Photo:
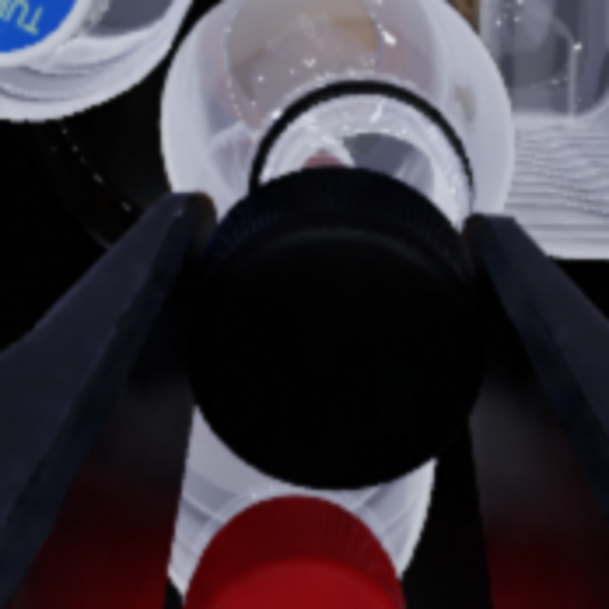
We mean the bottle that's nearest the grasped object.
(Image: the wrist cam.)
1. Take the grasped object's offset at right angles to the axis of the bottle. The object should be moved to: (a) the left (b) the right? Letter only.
b

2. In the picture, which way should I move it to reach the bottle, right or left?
right

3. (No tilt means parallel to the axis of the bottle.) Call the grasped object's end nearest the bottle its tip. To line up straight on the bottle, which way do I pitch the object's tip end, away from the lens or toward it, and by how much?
Away from the lens, 11°

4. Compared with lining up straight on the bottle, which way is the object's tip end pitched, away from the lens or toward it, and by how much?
Toward the lens, 11°

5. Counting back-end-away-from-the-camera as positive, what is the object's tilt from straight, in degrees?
11 degrees

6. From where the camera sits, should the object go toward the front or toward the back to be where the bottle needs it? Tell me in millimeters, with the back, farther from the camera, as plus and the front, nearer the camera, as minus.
-1 mm

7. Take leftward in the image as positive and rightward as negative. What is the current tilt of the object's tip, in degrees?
-7°
